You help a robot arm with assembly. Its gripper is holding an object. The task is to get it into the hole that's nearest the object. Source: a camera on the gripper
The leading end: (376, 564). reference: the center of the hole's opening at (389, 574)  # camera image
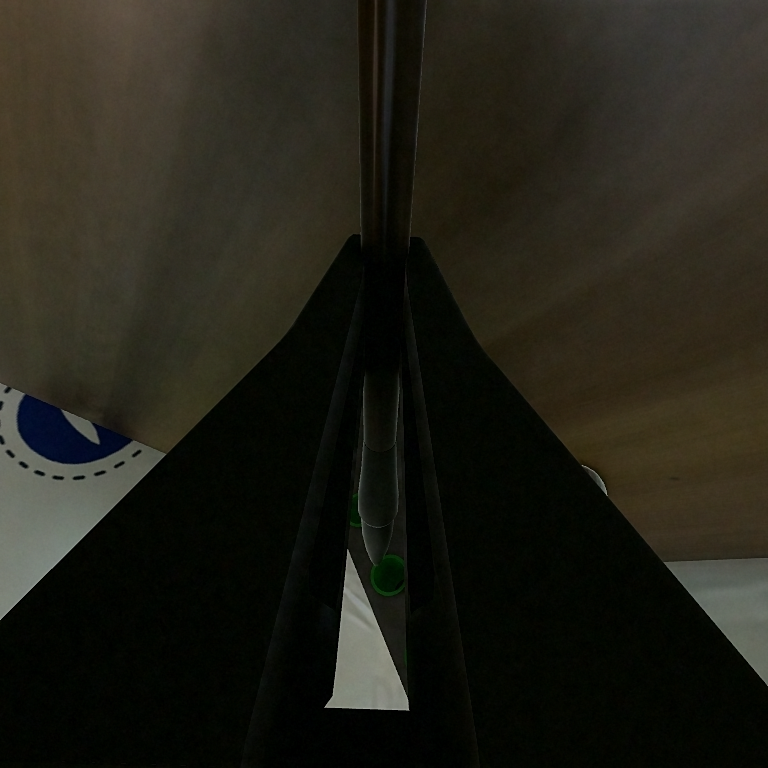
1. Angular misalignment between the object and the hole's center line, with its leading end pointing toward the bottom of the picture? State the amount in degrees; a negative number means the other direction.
+7
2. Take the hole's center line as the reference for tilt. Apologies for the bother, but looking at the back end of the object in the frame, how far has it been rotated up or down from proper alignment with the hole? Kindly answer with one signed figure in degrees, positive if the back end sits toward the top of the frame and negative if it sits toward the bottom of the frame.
+7°
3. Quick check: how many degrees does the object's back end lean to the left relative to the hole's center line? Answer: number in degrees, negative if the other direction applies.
-17
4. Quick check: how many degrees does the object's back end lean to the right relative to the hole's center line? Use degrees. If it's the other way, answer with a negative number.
+17
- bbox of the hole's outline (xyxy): [373, 557, 405, 592]
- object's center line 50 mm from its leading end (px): (378, 489)
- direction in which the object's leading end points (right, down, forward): [-0.02, 0.70, 0.71]
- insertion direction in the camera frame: [0.27, 0.58, 0.77]
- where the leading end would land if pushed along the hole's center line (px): (388, 575)
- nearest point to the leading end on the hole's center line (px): (377, 563)
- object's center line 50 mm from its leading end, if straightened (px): (324, 513)
